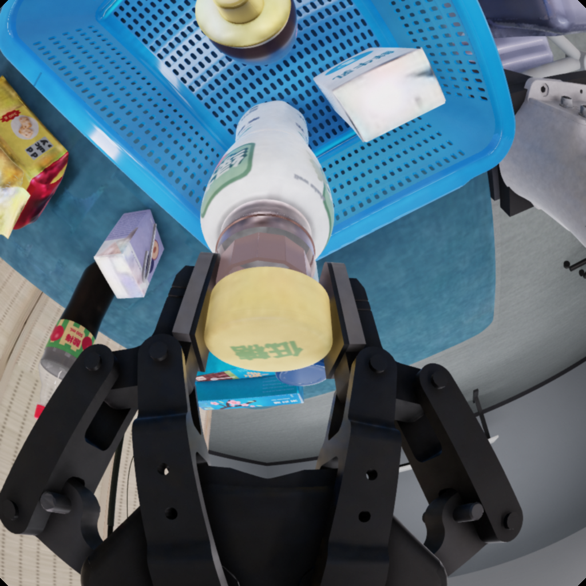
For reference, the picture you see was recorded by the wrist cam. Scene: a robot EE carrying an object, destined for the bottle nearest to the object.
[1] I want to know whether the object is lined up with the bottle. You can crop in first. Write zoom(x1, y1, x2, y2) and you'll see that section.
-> zoom(170, 230, 350, 410)
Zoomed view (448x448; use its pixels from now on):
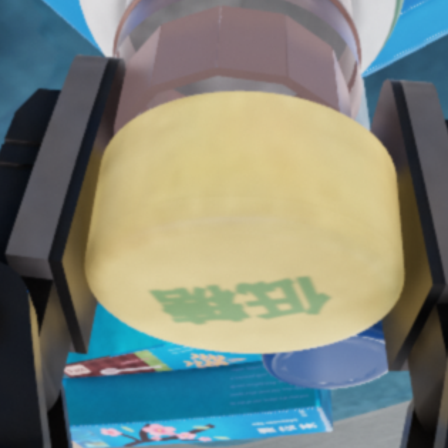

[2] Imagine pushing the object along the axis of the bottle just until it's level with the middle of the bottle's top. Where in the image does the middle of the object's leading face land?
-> x=248, y=163

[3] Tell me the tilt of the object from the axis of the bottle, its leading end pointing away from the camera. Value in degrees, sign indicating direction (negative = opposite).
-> -6

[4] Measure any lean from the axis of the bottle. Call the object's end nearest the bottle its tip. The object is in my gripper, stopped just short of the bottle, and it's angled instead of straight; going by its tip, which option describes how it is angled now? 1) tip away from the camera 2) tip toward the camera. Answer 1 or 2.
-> 2

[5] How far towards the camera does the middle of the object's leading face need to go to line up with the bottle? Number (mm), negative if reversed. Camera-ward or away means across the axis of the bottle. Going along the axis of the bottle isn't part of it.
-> 0.3

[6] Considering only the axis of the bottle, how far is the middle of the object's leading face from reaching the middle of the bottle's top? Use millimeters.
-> 4.6 mm

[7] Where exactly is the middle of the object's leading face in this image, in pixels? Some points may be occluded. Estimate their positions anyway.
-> x=247, y=189

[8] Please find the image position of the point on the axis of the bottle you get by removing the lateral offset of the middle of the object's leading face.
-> x=231, y=187

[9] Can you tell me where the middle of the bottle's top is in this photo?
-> x=232, y=161

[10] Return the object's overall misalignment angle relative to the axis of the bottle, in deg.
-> 6 deg
